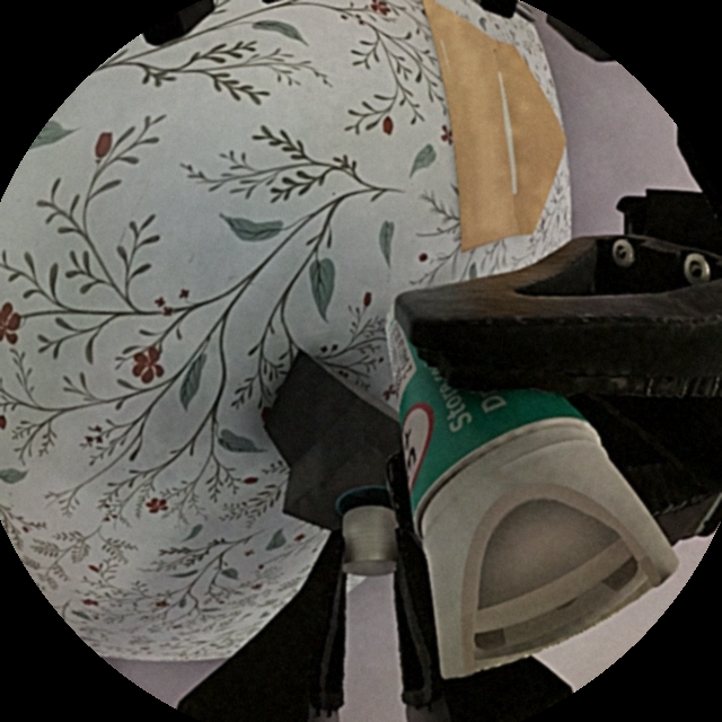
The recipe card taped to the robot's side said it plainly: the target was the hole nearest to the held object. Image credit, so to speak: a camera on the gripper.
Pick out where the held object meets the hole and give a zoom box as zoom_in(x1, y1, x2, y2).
zoom_in(310, 450, 460, 600)
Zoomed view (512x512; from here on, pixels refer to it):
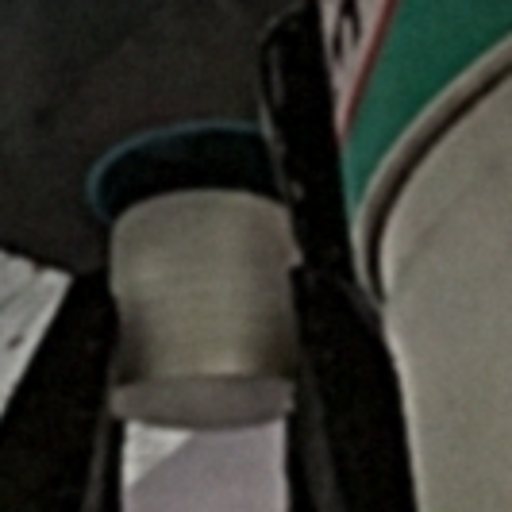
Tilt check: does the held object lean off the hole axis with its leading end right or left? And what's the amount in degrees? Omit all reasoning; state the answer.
Right, 4 deg
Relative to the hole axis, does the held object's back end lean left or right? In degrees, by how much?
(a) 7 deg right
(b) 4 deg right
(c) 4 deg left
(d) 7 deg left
c
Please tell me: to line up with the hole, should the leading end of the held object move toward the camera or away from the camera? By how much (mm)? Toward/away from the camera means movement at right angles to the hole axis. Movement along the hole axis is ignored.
Toward, 1.8 mm
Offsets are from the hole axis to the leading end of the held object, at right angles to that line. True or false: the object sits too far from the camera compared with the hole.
True
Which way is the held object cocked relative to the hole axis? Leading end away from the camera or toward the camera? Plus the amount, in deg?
Toward, 1 deg
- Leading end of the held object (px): (205, 234)
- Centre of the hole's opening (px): (204, 190)
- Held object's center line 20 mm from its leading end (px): (208, 402)
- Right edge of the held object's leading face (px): (297, 229)
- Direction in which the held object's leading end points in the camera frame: [0.01, -0.47, 0.88]
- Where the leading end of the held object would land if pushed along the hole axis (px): (202, 198)
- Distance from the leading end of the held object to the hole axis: 1.8 mm
